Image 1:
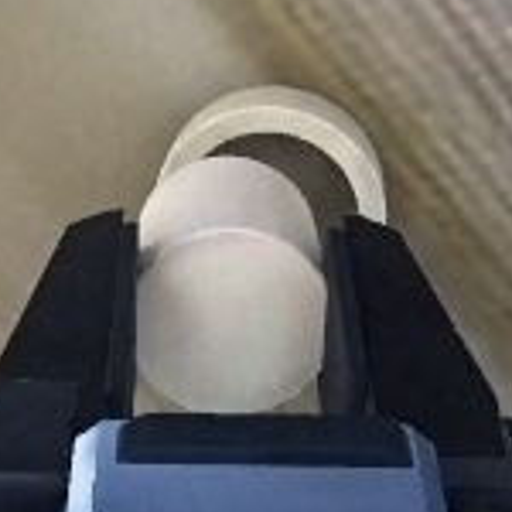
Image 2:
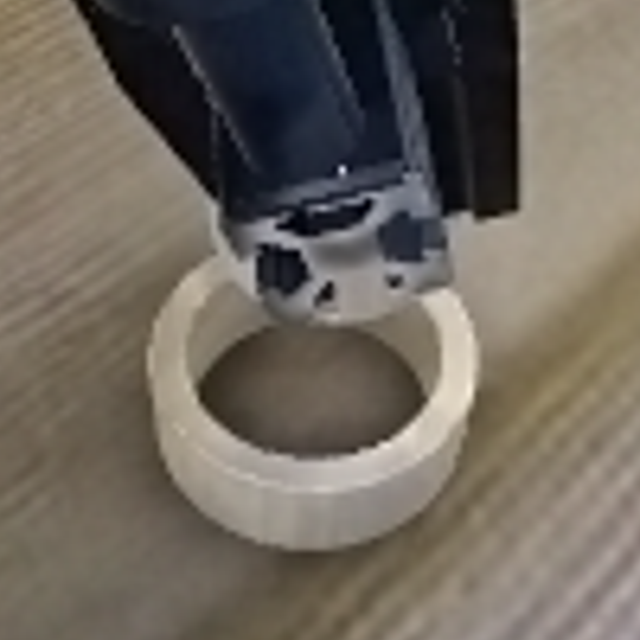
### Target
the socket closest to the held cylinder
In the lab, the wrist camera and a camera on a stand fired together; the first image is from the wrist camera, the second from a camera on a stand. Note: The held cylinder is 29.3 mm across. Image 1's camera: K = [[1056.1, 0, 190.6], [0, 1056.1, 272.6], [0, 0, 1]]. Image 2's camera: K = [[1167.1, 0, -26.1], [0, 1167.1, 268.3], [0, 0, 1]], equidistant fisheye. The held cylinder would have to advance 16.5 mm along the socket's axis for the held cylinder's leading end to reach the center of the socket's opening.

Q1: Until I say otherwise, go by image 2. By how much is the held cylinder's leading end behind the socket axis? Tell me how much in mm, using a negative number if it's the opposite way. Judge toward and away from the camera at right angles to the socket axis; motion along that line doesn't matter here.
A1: 6.1

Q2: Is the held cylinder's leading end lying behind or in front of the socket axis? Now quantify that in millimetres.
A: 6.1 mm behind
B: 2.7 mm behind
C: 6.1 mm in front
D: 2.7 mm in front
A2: A

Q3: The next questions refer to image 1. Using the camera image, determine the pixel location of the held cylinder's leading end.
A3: (225, 240)

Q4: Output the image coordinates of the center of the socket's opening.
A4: (267, 221)

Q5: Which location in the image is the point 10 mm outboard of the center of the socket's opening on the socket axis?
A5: (263, 242)

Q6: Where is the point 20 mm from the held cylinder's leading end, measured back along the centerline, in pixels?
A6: (228, 293)

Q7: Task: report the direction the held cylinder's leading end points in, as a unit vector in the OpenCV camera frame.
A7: [0.01, -0.41, 0.91]

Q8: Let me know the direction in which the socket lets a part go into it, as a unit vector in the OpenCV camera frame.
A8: [0.13, -0.40, 0.91]

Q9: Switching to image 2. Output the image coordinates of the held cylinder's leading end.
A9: (333, 219)

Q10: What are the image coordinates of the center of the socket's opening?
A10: (313, 346)

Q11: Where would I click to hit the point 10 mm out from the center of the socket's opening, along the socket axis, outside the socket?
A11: (315, 294)

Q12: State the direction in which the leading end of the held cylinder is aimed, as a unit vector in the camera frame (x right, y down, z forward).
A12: [0.21, 0.58, 0.79]

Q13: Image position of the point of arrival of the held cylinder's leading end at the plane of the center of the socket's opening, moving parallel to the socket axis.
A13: (329, 309)

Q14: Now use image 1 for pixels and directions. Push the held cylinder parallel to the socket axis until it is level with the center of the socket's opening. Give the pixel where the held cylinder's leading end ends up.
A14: (234, 205)

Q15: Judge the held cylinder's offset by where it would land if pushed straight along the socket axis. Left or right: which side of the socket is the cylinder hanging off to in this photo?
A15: left

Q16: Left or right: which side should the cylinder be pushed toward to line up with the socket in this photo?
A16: right
